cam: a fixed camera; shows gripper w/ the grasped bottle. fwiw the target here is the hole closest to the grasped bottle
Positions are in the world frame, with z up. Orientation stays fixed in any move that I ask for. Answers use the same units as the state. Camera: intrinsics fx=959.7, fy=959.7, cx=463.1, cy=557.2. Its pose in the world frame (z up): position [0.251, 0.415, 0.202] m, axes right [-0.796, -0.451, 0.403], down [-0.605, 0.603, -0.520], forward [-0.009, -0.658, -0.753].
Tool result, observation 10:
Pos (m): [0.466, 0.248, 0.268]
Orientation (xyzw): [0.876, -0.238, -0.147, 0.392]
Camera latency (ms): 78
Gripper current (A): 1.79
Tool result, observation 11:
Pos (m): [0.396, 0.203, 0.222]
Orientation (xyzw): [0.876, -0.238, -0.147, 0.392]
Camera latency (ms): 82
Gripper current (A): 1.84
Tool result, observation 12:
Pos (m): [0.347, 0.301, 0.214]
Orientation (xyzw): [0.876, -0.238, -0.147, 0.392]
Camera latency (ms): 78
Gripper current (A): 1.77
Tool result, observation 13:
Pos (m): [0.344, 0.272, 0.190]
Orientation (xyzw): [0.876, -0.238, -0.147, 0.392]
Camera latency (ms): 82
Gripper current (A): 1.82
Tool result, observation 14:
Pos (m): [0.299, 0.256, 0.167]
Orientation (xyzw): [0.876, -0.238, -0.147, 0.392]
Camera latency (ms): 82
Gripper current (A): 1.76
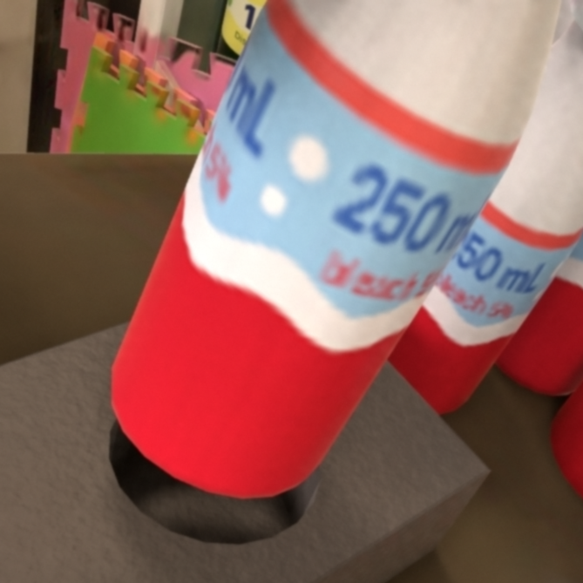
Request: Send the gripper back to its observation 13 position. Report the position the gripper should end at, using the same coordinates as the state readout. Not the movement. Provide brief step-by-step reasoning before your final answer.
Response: Now at [0.299, 0.256, 0.167]
Move by [0.045, 0.016, 0.023]
x: 0.299 + 0.045 = 0.344
y: 0.256 + 0.016 = 0.272
z: 0.167 + 0.023 = 0.190
=> [0.344, 0.272, 0.190]
